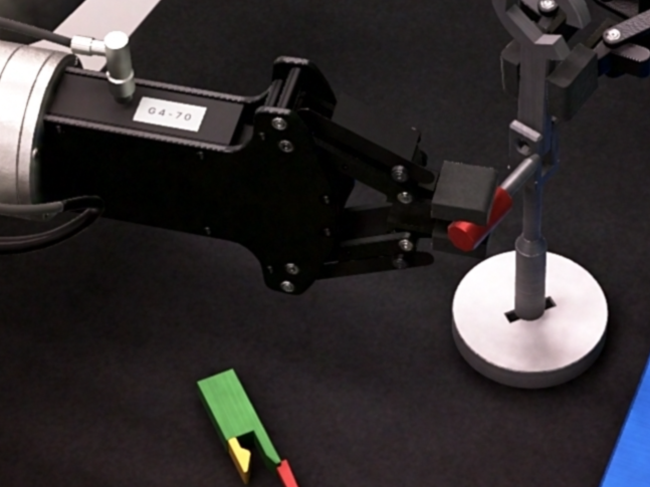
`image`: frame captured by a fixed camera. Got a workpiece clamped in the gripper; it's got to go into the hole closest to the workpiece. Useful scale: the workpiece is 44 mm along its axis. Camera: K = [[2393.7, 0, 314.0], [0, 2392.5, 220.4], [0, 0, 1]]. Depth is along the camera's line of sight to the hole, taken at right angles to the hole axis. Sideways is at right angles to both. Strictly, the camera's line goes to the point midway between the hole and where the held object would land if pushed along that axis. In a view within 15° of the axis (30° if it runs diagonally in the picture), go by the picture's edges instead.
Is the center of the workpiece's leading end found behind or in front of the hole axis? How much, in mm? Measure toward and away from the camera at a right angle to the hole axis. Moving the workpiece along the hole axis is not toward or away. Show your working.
Leading end at (537, 156), hole at (522, 146)
Gap along the axis ≈ 2.0 mm
Pushed straight in, it lands at (541, 153)
Its miss has a component of 8.4 px toward the viewer
Scale that way ≈ 1.61 px/mm
Offset = 8.4 / 1.61 = 5.2 mm
Final answer: in front, 5.2 mm
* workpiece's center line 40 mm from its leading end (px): (467, 231)
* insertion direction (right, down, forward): [0.65, -0.61, 0.45]
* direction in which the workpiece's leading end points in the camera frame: [0.61, -0.61, 0.51]
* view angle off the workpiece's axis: 55 deg
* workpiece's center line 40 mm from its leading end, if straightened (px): (461, 232)
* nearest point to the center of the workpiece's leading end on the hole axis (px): (519, 149)
